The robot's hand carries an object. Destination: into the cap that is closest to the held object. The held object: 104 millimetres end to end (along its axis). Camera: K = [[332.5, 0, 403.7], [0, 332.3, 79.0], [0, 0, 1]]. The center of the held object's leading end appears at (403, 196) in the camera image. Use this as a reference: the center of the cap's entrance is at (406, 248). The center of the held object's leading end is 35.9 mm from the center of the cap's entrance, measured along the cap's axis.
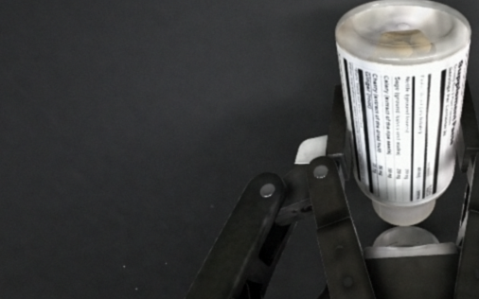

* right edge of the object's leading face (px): (435, 196)
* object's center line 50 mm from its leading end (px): (403, 129)
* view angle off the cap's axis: 50°
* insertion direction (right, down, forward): [0.00, 0.97, 0.23]
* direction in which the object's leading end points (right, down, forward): [0.00, 0.82, 0.57]
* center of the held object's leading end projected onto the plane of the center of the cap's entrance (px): (403, 252)
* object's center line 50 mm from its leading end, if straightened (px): (403, 109)
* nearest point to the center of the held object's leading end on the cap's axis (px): (406, 193)
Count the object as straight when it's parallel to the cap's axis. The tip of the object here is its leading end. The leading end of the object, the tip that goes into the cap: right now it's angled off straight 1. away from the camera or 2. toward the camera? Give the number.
1
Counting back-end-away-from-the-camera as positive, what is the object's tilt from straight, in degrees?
-21 degrees
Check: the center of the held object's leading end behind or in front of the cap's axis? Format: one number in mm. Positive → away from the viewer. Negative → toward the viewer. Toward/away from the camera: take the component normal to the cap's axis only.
-3.2
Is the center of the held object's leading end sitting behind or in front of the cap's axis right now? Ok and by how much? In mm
in front, 3.2 mm
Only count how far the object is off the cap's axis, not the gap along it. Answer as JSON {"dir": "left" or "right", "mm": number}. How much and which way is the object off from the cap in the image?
{"dir": "left", "mm": 1.6}
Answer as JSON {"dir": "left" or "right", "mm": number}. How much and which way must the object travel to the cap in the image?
{"dir": "right", "mm": 1.6}
